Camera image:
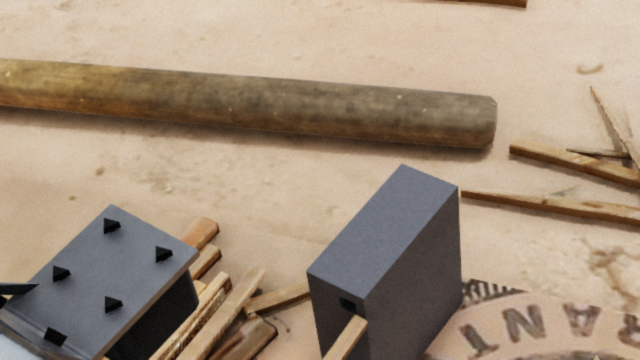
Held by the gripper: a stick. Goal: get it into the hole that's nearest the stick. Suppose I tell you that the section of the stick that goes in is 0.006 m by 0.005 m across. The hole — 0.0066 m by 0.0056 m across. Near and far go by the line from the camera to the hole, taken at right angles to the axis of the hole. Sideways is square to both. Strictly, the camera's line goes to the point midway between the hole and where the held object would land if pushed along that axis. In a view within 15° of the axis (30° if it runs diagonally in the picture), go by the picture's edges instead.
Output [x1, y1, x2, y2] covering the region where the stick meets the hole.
[320, 260, 420, 360]
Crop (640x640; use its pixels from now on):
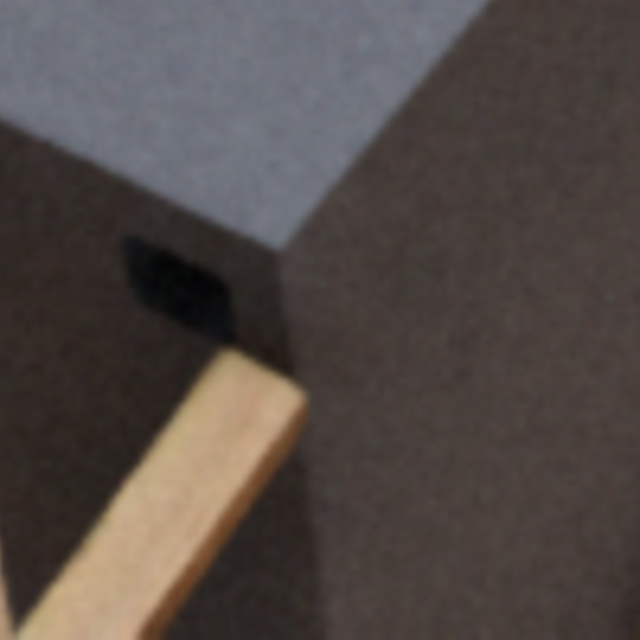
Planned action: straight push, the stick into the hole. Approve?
No. Swing the stick's back end 5° left and 11° towards the camera, pivoting on its leading end. Roll it 8° counterclockwise, as seen from its back end. Move the stick 6.3 mm left and 2.5 mm away from the camera. Then push it straight in.
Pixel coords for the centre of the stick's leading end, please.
(265, 385)
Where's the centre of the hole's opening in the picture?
(179, 290)
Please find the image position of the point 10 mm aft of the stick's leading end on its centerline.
(153, 546)
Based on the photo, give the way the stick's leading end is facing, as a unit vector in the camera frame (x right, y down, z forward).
[0.56, -0.74, 0.37]
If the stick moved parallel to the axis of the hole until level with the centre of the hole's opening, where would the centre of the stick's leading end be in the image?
(291, 354)
